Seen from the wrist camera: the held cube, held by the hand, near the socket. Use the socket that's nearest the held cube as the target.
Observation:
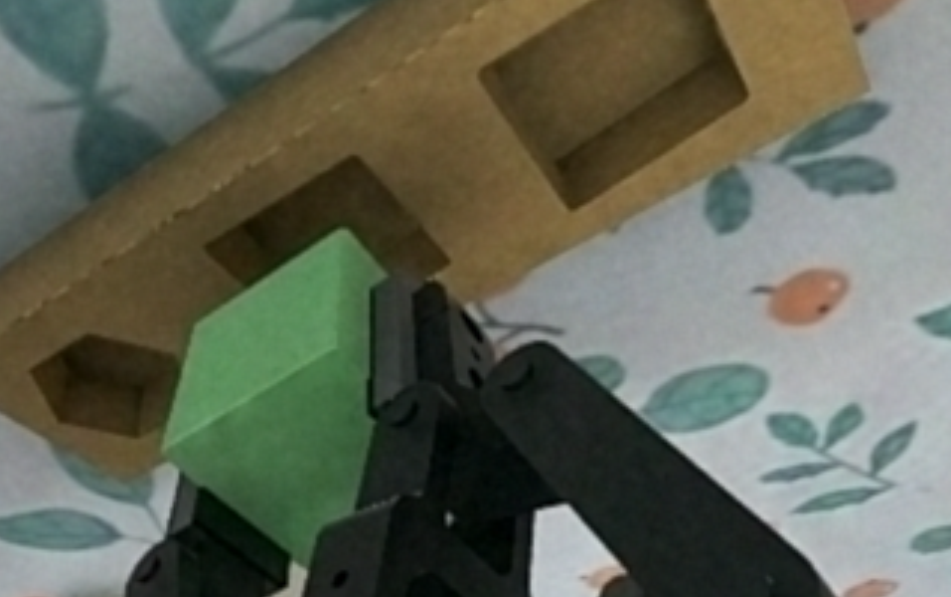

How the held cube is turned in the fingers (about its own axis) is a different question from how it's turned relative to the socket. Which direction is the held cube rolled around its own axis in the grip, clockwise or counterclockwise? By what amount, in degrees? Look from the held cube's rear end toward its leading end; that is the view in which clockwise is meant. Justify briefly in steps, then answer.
Across its leading end, its midline runs from (255, 387) to (404, 292)
Square in the fingers, that would run from (257, 388) to (403, 290)
So it's rolled about 2° clockwise
=> Clockwise, 2°
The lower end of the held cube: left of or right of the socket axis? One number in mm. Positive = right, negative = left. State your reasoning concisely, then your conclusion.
Leading end at (327, 341), socket at (333, 260)
Gap along the axis ≈ 20.7 mm
Pushed straight in, it lands at (324, 269)
Its miss has a component of 10.0 px left
Scale that way ≈ 4.78 px/mm
Offset = 10.0 / 4.78 = 2.1 mm
=> -2.1
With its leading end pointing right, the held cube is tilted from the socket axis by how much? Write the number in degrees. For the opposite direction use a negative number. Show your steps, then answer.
Leading end at (327, 341)
30 mm back along its center line: (319, 442)
If it were straight, that would be at (333, 465)
The difference has a component of 12.1 px left
At about 5.71 px/mm, that's 12.1 / 5.71 = 2.1 mm
Its rear end leans asin(2.1 / 30) = 4° that way, so its leading end points right
=> 4
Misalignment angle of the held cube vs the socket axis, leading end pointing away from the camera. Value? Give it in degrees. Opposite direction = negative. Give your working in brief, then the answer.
If it were straight, the held cube would be seen about 47° from end-on
It's seen about 35° from end-on
Its rear end leans 47 - 35 = 12° toward the camera, so its leading end points away from the camera
=> 12
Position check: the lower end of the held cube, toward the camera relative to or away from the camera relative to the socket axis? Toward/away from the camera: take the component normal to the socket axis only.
Away
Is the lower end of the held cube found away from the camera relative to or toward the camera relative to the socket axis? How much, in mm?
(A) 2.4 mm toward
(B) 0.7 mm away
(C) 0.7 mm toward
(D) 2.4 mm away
D
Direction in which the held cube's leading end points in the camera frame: [-0.01, -0.64, 0.77]
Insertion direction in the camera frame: [-0.08, -0.78, 0.62]
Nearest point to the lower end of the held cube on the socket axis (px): (337, 332)
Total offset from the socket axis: 3.2 mm
